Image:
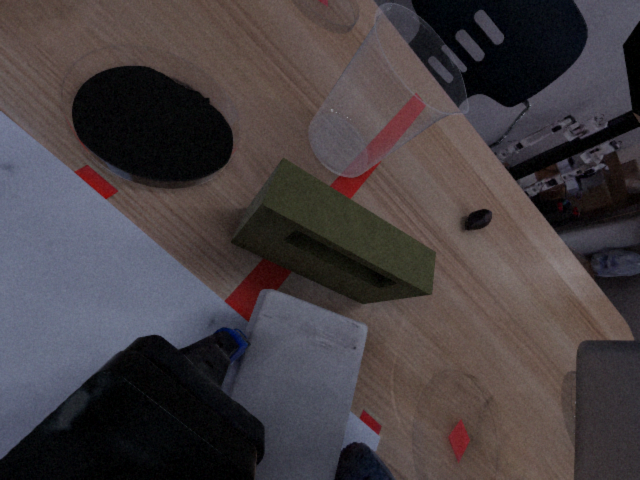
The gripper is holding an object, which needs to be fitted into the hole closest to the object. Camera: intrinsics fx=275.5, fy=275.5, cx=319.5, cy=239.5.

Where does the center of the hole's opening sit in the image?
[342, 262]

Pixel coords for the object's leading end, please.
[318, 306]

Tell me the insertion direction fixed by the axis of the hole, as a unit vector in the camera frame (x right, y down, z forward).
[0.27, -0.85, 0.45]

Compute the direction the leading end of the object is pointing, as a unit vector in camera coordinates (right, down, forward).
[0.29, -0.89, 0.35]

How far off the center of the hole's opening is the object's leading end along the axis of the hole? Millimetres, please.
25 mm

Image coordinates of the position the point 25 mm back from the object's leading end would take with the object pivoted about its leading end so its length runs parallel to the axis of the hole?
[304, 355]

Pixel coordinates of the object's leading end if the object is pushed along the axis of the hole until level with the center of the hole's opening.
[330, 264]

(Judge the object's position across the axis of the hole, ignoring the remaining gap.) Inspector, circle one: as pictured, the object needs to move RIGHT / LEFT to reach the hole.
Right

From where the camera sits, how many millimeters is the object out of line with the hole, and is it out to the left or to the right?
6 mm, to the left

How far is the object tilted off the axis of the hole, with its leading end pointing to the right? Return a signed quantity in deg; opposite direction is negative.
1

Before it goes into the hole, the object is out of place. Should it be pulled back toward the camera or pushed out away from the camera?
Pulled back

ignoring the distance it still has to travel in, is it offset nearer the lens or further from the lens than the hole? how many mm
further from the lens, 7 mm

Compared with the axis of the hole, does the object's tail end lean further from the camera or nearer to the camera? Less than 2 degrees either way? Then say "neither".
Further

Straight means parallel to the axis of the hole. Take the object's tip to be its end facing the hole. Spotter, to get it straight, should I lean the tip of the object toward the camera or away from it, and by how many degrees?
Away from the camera, 6°
